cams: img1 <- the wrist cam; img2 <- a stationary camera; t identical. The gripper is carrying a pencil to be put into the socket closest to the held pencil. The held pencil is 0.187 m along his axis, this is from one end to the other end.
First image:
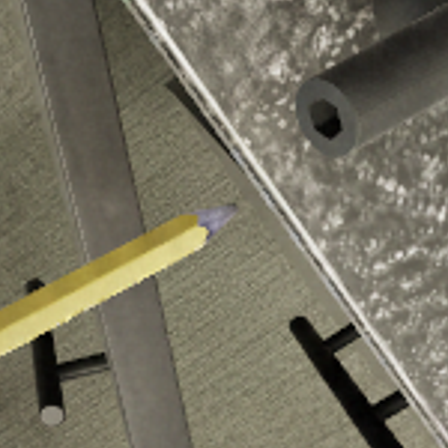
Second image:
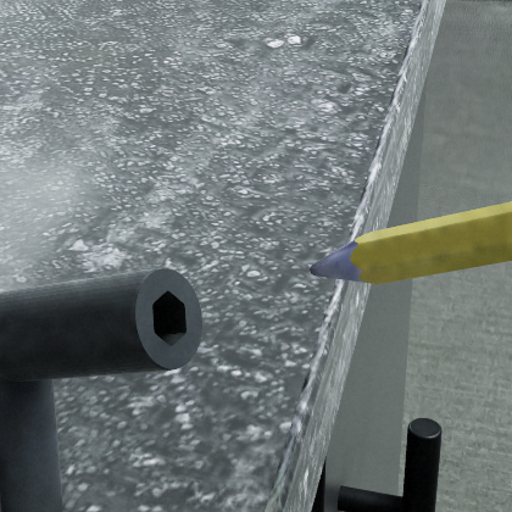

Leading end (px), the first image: (235, 207)
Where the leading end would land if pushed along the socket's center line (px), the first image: (341, 147)
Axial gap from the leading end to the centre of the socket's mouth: 25.5 mm
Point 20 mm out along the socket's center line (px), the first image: (242, 164)
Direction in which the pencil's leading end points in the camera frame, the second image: [-0.62, 0.21, 0.76]
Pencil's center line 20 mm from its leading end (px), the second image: (422, 248)
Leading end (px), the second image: (312, 270)
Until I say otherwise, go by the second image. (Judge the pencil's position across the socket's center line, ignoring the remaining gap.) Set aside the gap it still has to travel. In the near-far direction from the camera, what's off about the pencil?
It's too far from the camera.
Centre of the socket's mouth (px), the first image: (325, 118)
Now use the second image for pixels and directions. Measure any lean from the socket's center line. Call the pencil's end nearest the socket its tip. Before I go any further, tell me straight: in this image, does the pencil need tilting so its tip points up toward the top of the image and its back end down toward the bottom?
Yes
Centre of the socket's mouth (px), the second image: (169, 318)
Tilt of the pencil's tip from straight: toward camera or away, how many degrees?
Away, 5°
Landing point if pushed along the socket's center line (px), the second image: (183, 287)
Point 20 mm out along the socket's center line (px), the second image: (269, 307)
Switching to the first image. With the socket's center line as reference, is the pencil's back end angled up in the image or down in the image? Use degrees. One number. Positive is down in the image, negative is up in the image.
-1
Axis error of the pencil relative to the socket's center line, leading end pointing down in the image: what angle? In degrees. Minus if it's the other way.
1
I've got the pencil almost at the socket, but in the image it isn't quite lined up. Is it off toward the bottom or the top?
bottom
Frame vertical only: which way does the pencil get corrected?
Toward the top
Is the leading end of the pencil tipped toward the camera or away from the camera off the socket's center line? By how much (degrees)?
Away, 6°
